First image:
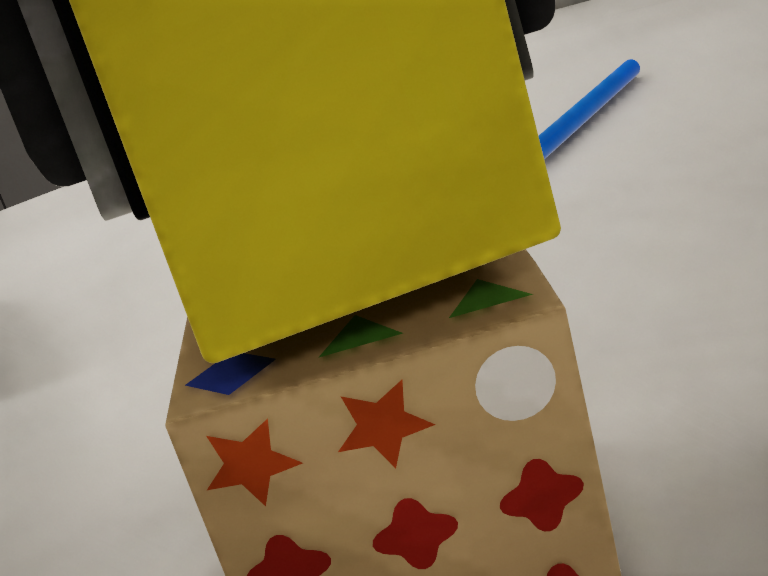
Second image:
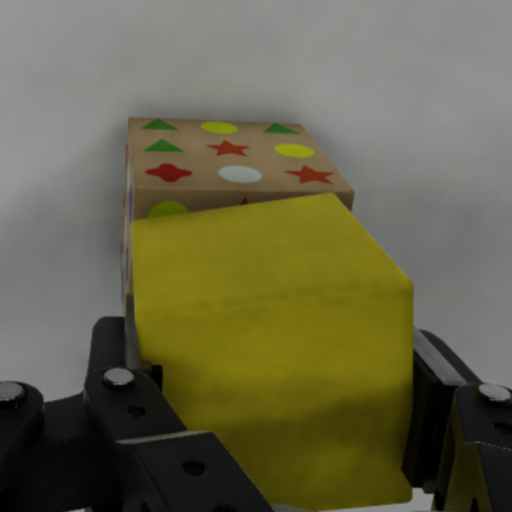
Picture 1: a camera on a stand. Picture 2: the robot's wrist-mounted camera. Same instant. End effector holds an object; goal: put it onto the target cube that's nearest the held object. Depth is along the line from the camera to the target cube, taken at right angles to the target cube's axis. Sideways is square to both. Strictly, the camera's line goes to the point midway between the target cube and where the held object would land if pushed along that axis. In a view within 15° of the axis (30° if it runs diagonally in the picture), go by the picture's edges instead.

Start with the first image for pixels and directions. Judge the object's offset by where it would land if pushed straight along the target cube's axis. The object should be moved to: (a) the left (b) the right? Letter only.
a
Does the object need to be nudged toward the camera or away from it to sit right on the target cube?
Away from it
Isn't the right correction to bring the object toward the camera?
No
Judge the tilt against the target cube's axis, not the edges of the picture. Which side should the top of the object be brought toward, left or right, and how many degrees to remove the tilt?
Right, 2°
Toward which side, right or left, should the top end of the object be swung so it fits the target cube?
right
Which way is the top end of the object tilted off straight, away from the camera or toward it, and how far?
Away from the camera, 6 degrees
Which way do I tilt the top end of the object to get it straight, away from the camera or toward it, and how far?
Toward the camera, 6 degrees
